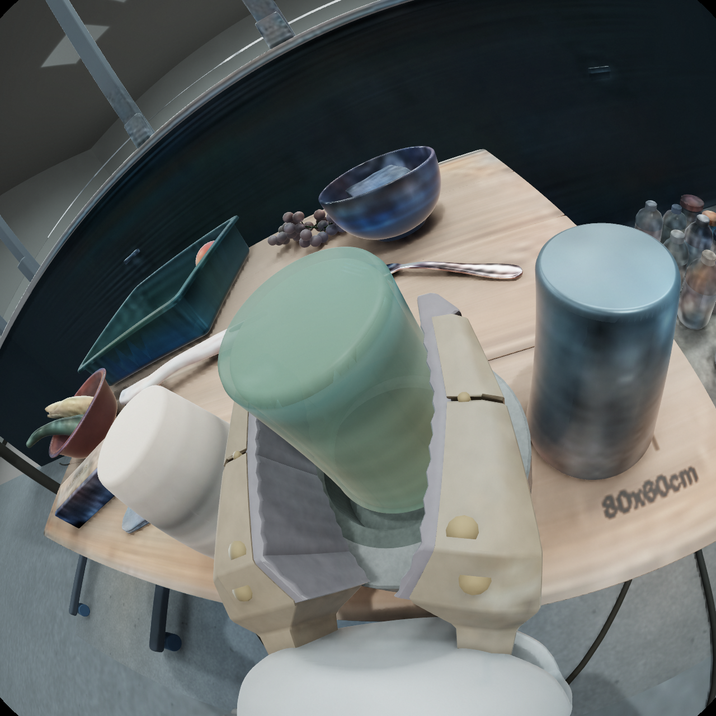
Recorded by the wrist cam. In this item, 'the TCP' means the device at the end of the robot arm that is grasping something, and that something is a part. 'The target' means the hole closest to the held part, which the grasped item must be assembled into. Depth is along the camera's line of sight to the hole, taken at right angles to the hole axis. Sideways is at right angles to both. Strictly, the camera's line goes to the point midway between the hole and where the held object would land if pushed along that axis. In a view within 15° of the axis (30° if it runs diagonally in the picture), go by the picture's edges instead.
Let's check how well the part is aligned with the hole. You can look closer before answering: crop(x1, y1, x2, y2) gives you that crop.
crop(250, 200, 640, 590)
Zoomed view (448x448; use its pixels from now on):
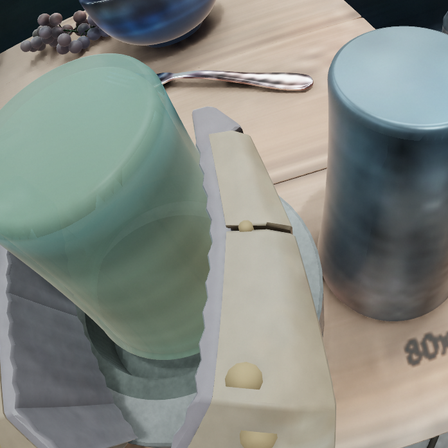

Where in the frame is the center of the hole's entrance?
(164, 289)

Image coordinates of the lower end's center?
(171, 272)

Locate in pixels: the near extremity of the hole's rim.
(217, 356)

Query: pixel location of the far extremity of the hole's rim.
(124, 237)

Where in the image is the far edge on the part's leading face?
(128, 220)

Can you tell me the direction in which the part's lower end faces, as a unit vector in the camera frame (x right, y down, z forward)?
[0.43, 0.57, 0.70]

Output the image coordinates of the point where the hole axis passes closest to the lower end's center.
(158, 282)

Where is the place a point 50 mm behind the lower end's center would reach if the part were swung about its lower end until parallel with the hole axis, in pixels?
(112, 194)

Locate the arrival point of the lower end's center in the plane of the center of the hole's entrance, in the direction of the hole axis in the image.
(176, 280)

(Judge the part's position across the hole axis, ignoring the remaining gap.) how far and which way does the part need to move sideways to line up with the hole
6.4 mm left

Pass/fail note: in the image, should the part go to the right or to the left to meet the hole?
To the left

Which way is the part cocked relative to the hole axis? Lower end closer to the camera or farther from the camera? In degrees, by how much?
Farther, 5°

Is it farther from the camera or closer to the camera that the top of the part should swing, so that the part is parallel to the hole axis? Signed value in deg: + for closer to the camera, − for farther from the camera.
-5

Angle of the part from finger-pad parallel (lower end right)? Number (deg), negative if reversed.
+1
